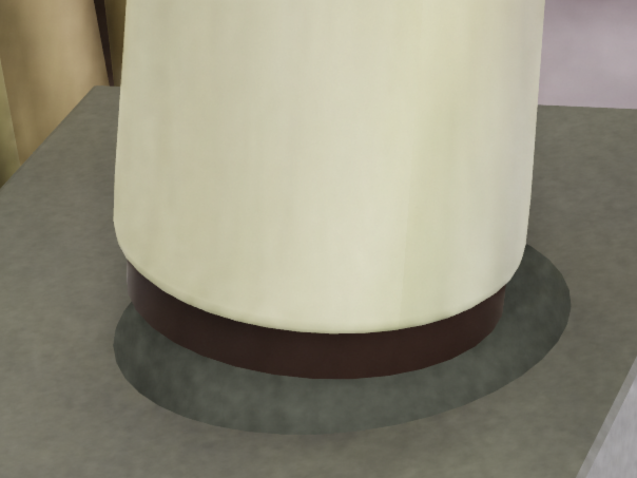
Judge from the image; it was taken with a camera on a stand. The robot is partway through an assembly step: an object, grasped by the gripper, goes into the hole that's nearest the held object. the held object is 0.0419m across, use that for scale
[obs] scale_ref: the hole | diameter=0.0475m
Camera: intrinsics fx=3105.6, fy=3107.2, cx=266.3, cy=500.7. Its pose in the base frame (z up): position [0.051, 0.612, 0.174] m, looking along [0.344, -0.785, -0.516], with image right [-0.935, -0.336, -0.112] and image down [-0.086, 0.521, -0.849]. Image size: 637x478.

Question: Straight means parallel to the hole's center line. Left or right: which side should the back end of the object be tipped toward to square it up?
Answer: Left

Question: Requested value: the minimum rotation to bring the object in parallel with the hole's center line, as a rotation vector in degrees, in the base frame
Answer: [-3, 9, 0]

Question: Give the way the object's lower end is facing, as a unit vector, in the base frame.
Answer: [0.15, 0.05, -0.99]

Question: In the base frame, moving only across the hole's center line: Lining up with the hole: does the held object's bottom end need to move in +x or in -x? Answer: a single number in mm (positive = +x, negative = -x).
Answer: -2

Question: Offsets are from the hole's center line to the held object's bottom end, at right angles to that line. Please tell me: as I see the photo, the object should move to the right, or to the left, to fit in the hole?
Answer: To the right

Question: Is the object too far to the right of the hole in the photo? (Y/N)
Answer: N
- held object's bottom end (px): (315, 287)
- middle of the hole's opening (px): (340, 317)
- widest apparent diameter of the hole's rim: 458 px
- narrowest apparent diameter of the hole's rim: 214 px
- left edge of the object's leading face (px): (126, 281)
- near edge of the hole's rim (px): (354, 431)
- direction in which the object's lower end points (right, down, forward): [-0.05, 0.85, 0.52]
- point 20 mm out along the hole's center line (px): (321, 142)
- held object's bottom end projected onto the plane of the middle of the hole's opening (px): (319, 320)
